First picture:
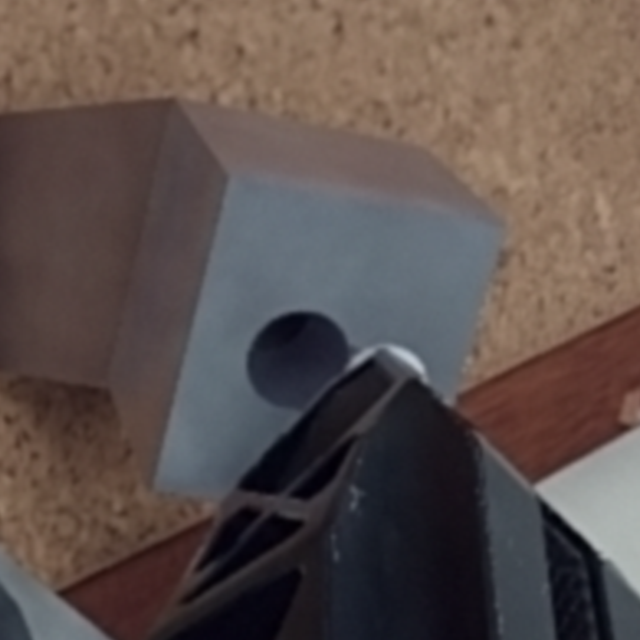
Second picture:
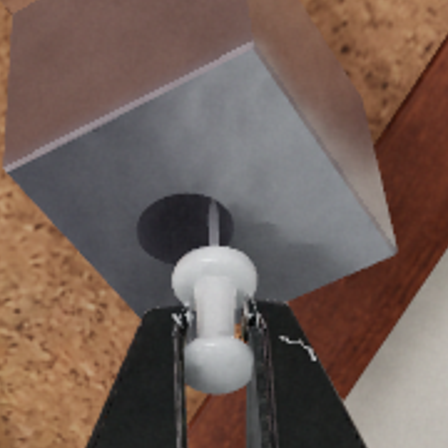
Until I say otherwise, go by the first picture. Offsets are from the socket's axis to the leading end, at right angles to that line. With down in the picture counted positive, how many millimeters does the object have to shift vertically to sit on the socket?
1.0 mm

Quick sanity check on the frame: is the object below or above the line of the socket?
Above

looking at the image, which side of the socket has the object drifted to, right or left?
right
